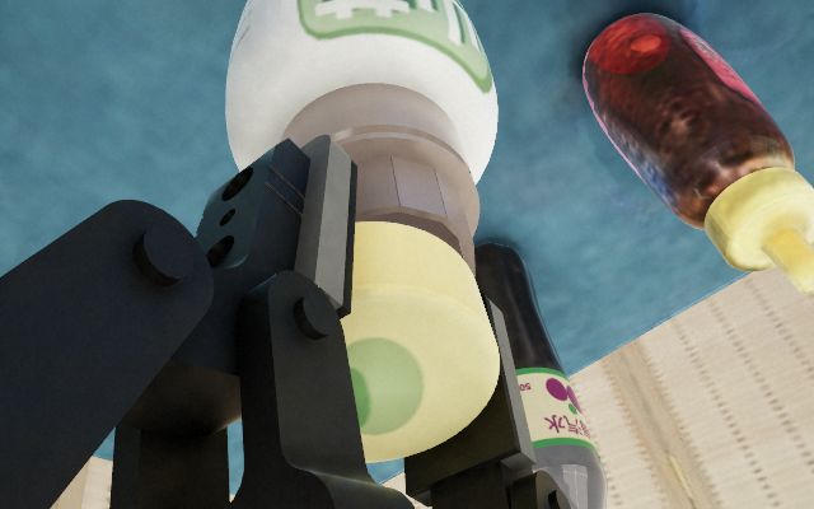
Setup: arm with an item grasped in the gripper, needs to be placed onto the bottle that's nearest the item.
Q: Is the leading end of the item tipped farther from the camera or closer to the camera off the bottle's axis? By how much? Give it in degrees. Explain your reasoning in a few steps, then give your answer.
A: If it were straight, the item would be seen about 50° from end-on
It's seen about 43° from end-on
Its rear end leans 50 - 43 = 7° closer to the camera, so its leading end points farther from the camera
=> Farther, 7 degrees
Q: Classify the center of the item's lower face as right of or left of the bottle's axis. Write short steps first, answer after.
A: Leading end at (366, 311), bottle at (386, 276)
Gap along the axis ≈ 8.0 mm
Pushed straight on, it lands at (362, 278)
Its miss has a component of 24.0 px left
Scale that way ≈ 5.37 px/mm
Offset = 24.0 / 5.37 = 4.5 mm
=> Left
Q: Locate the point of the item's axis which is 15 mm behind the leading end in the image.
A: (373, 375)
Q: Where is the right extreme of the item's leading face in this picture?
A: (477, 296)
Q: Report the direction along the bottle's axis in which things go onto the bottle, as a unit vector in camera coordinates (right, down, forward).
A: [-0.13, -0.70, 0.70]
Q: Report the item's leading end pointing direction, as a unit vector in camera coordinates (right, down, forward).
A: [-0.13, -0.61, 0.79]
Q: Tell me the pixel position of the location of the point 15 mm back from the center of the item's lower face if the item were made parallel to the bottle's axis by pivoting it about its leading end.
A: (373, 382)
